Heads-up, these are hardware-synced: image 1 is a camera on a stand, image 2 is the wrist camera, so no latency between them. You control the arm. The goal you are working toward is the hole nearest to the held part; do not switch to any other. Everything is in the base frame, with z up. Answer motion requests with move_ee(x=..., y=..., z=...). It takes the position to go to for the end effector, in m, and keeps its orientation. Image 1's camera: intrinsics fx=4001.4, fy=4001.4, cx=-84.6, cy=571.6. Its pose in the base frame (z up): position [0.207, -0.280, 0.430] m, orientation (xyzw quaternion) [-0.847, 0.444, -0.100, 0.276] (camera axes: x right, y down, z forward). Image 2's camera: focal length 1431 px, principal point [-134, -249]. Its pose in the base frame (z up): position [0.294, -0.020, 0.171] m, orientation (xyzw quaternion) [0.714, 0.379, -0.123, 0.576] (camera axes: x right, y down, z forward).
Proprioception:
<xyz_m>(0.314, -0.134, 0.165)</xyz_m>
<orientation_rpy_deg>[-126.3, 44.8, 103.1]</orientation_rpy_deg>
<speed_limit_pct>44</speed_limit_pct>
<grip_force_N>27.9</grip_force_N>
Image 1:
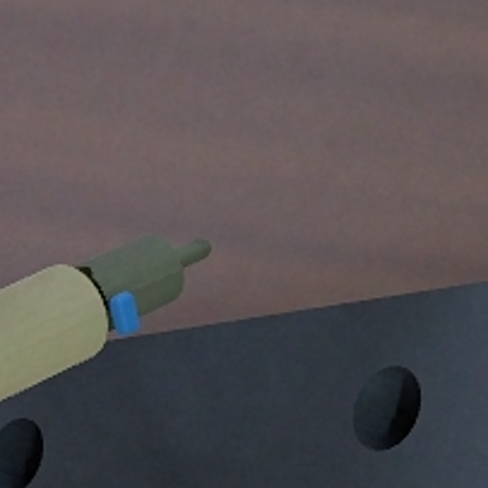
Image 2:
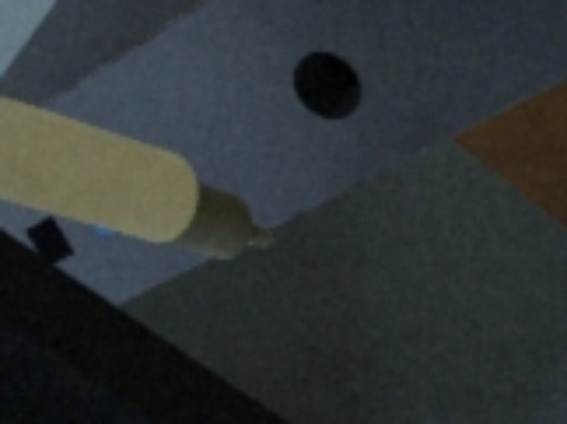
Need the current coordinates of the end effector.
(0.314, -0.134, 0.165)
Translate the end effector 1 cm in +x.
move_ee(x=0.324, y=-0.134, z=0.165)
